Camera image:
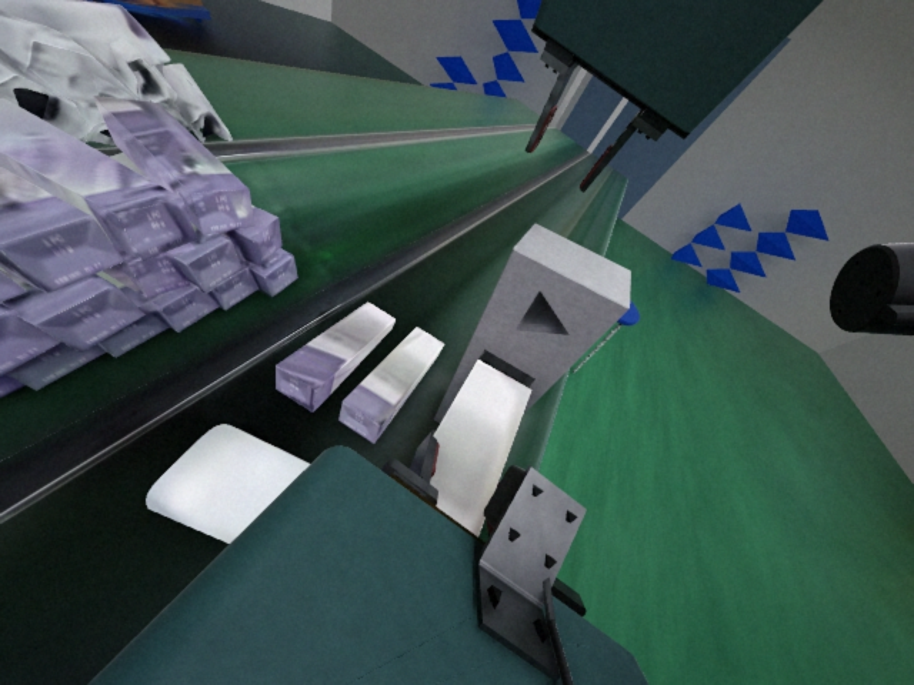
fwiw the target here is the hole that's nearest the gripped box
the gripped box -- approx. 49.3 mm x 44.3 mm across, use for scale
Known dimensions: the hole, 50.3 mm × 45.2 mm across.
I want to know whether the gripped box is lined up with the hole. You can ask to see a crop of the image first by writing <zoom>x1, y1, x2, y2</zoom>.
<zoom>350, 360, 620, 630</zoom>
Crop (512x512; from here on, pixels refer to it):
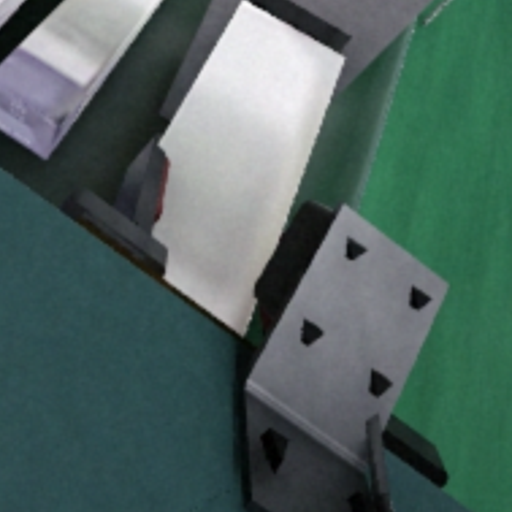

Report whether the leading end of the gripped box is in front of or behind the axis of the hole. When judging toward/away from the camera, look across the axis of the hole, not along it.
In front

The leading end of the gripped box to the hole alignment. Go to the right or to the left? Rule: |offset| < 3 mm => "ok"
ok

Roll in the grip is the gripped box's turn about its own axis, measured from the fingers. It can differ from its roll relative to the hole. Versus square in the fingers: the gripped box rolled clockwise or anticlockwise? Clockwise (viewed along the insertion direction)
Anticlockwise

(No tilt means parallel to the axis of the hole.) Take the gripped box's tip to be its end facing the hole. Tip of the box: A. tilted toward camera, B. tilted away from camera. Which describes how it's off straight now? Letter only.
A
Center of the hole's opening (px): (284, 35)
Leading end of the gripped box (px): (276, 52)
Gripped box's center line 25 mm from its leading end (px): (255, 95)
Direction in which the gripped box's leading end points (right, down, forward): [0.45, -0.63, 0.63]
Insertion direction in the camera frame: [0.45, -0.59, 0.68]
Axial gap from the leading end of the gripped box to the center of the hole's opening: 14.7 mm
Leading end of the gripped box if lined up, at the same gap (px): (273, 56)
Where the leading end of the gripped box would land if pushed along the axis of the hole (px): (286, 31)
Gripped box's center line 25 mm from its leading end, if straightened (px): (255, 93)
